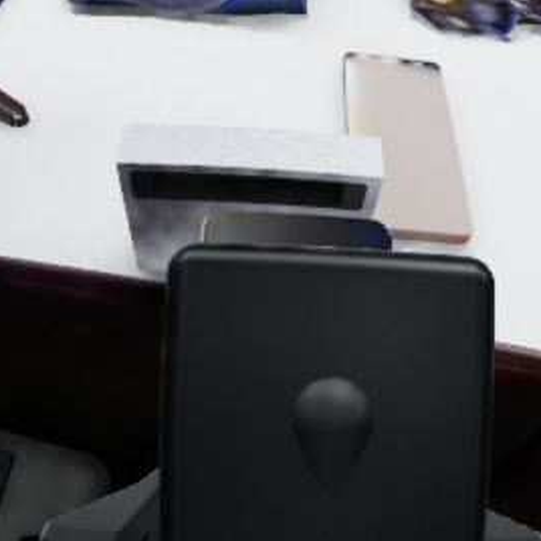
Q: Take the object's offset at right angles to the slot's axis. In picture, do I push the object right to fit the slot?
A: No

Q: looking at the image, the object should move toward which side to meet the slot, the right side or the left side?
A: the left side

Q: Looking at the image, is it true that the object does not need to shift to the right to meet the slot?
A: Yes

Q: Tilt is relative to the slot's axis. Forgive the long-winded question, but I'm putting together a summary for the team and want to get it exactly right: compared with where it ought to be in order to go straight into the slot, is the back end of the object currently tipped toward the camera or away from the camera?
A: Away
